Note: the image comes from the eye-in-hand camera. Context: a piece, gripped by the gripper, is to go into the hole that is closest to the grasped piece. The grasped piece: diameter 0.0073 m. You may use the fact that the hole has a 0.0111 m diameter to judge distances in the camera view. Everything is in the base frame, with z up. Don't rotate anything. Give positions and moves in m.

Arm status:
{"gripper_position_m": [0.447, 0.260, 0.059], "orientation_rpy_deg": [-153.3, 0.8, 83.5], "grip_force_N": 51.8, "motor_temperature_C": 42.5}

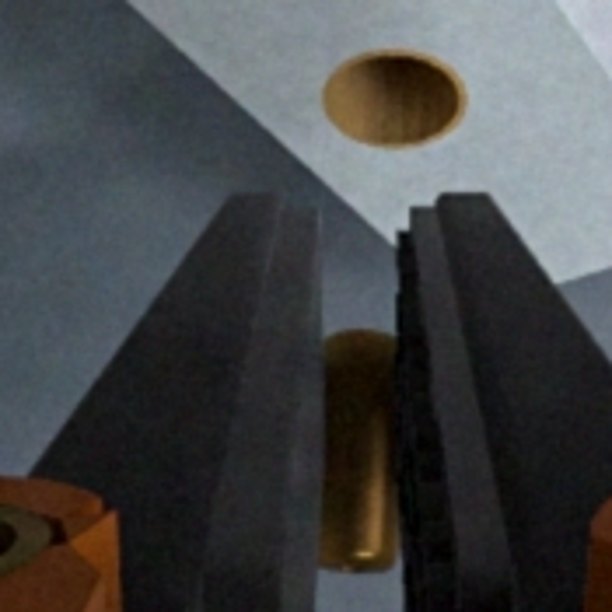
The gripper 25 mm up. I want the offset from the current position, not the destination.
[0.000, 0.000, 0.025]
